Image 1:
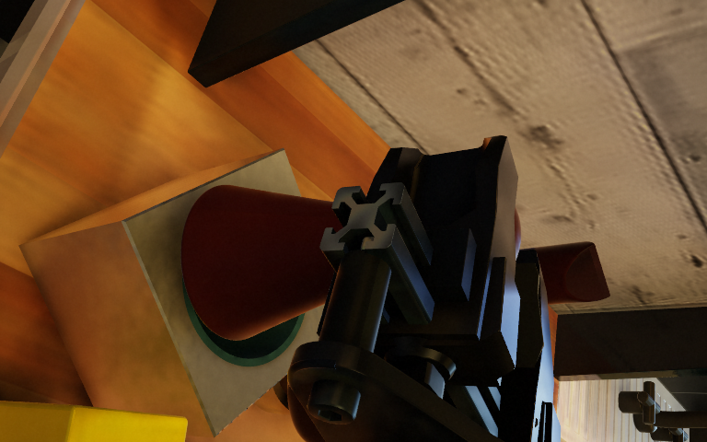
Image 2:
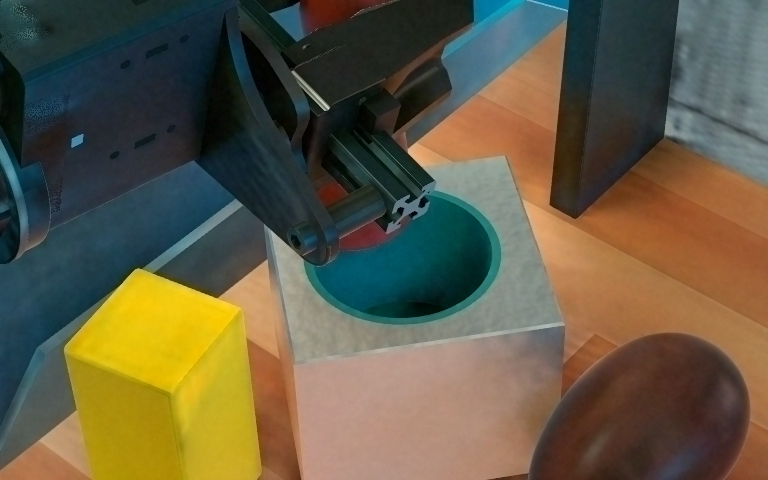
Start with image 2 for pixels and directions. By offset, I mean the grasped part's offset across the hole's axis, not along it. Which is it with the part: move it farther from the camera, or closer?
Move it closer to the camera, 8.8 mm.
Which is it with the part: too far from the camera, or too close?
Too far from the camera, 8.8 mm.
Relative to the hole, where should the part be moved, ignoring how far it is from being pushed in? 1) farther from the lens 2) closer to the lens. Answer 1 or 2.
2
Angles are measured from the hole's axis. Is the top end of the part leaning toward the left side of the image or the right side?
Right side
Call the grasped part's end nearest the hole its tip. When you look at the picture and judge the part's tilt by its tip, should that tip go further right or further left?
The tip should go further right.
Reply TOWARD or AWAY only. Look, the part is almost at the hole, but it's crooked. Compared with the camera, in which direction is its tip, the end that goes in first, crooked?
AWAY
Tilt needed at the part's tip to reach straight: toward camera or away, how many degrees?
Toward, 2.8°
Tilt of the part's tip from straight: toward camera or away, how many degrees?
Away, 2.8°
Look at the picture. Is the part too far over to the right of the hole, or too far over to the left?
left
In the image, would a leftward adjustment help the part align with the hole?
No
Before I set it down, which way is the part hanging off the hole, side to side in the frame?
Left
